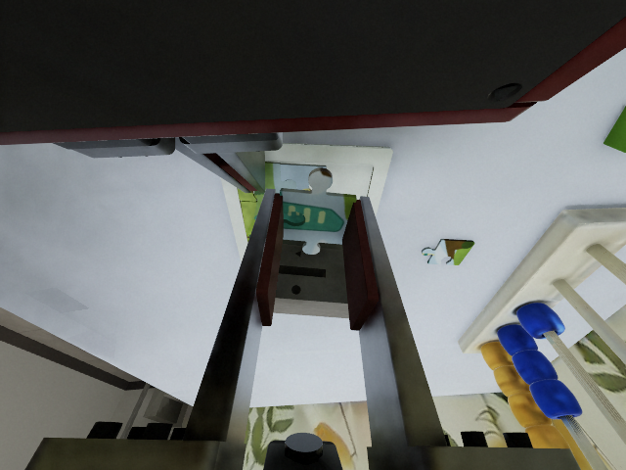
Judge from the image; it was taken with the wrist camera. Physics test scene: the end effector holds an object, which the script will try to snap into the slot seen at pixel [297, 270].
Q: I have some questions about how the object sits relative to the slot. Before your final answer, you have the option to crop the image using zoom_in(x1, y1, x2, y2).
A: zoom_in(220, 140, 410, 330)
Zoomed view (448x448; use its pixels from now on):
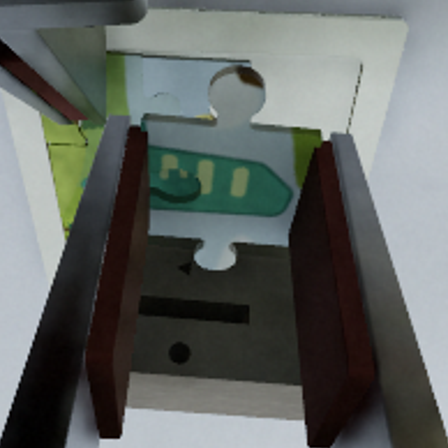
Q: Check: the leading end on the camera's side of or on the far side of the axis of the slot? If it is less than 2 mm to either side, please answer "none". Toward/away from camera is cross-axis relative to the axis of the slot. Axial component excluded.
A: far side
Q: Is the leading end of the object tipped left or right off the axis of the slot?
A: right
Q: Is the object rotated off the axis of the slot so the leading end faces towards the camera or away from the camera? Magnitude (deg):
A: towards, 5.2°
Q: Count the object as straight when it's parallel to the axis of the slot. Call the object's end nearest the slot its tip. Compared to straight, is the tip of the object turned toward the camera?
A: Yes
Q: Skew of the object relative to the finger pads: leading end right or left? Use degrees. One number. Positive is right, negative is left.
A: 0.0
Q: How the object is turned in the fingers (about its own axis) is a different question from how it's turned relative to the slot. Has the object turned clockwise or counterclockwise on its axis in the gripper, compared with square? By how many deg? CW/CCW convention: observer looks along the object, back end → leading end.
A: clockwise, 1.3°
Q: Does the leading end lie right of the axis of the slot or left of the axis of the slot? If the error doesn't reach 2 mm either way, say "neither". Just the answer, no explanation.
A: right
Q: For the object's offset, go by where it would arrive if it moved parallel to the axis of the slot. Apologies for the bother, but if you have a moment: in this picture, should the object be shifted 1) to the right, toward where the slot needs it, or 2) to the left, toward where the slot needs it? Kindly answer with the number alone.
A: 2
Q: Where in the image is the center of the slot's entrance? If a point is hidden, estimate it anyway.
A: (183,308)
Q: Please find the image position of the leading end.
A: (213,266)
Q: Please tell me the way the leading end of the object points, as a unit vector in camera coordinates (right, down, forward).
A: [-0.09, 0.63, 0.77]
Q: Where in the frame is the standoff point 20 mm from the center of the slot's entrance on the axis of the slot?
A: (190,267)
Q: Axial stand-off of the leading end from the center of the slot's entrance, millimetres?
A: 18.3 mm
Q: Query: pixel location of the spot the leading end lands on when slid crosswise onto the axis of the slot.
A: (190,271)
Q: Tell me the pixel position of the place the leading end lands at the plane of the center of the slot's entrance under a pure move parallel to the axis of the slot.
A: (204,303)
